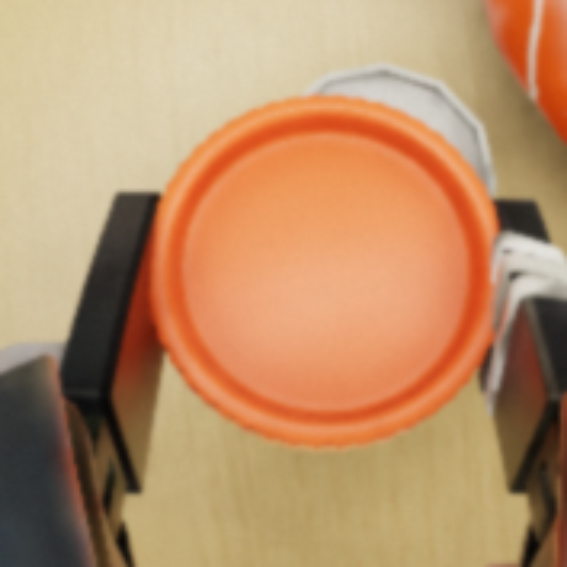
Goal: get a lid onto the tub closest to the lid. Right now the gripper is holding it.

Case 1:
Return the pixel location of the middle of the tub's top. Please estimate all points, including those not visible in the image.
(379, 178)

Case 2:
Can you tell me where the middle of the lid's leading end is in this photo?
(325, 276)

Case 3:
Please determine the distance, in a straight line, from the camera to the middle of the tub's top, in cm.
14.4 cm

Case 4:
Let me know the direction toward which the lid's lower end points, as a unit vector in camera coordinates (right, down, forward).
[-0.05, 0.25, 0.97]

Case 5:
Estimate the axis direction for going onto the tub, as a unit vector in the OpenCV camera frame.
[-0.02, 0.01, 1.00]

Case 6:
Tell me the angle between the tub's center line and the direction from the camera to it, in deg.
8°

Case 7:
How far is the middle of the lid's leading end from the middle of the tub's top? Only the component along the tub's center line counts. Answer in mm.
Hard to tell when looking along the axis: about 27 to 42 mm. A side view would help.

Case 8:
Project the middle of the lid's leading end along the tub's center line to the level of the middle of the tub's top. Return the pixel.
(327, 274)

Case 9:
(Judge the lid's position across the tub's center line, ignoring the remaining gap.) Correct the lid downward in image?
No

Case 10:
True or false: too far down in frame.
True

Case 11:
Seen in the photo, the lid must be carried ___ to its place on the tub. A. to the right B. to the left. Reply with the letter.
A

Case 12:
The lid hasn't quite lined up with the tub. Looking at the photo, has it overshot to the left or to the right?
It has overshot to the left.

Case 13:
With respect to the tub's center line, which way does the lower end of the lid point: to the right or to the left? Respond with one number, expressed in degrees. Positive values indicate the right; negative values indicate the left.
-2

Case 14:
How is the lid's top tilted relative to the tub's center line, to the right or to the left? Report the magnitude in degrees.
right, 2°

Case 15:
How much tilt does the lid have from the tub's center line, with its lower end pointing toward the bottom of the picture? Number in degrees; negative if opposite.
14

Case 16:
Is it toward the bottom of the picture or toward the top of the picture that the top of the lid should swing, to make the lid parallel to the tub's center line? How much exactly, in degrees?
down, 14°
